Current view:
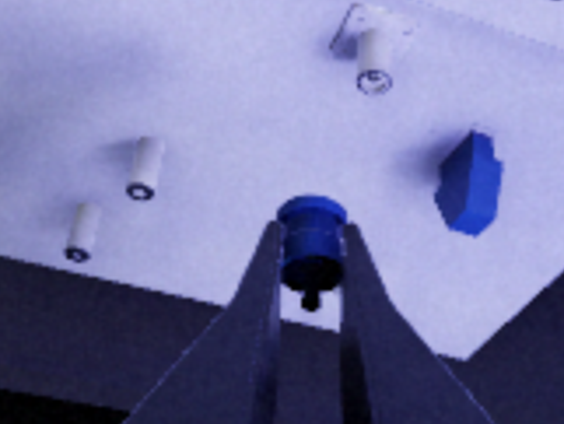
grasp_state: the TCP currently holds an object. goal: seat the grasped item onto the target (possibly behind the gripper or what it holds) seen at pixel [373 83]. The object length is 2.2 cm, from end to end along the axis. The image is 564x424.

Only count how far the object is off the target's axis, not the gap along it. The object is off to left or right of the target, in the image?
Left
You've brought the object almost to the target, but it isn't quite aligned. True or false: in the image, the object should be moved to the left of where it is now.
False
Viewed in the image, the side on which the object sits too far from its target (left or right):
Left
